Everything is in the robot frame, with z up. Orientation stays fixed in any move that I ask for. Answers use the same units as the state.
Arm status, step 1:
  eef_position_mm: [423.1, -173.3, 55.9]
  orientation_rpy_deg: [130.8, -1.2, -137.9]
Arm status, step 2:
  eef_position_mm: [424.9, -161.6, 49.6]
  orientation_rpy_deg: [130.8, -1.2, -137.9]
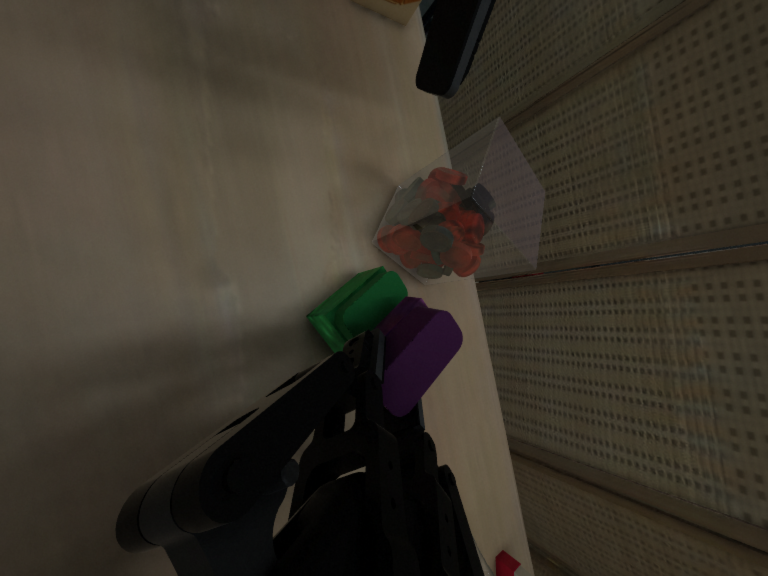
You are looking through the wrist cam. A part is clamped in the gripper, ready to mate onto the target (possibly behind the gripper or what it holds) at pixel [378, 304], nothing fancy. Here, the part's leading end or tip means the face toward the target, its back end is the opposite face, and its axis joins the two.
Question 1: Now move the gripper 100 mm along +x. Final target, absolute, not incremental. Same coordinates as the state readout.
[524.9, -161.6, 49.6]

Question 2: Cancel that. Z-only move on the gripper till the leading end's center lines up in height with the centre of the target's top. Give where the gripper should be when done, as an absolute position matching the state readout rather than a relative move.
[424.9, -161.6, 41.5]

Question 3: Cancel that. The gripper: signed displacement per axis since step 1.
[1.8, 11.7, -6.3]
